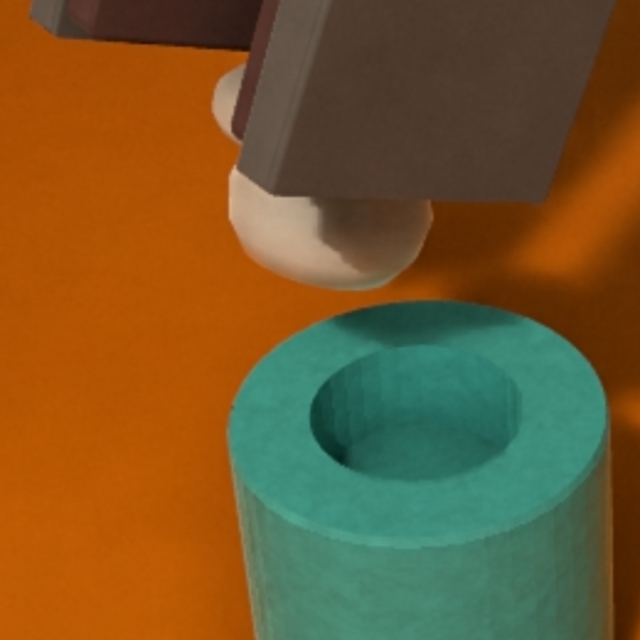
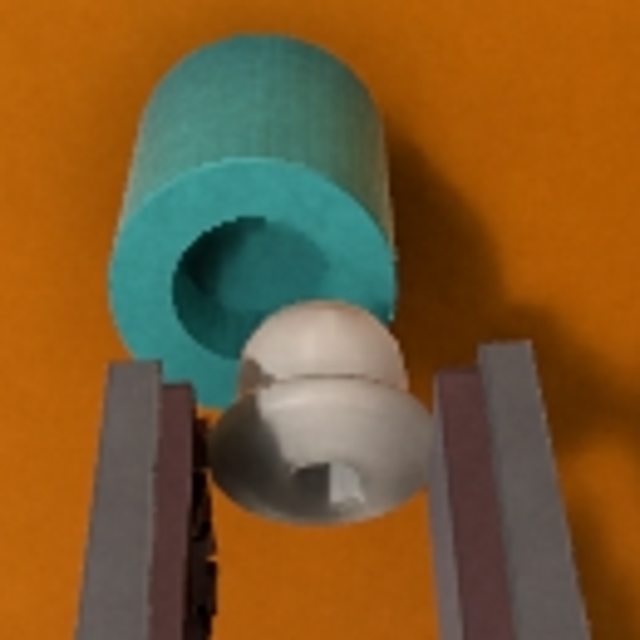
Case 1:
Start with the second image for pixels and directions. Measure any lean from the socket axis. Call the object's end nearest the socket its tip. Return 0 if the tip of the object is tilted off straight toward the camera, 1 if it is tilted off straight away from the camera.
0
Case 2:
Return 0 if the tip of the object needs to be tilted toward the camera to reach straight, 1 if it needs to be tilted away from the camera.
1
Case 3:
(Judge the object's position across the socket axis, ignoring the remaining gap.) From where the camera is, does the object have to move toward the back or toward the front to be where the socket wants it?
back
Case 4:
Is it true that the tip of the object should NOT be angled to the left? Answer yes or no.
yes
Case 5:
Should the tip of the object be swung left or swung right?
It should be swung right.
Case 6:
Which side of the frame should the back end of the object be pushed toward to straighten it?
Left
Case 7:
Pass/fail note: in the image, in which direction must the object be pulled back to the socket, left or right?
Left
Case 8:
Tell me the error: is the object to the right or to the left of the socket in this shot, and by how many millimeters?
To the right, 5.6 millimeters
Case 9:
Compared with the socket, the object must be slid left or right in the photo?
Left
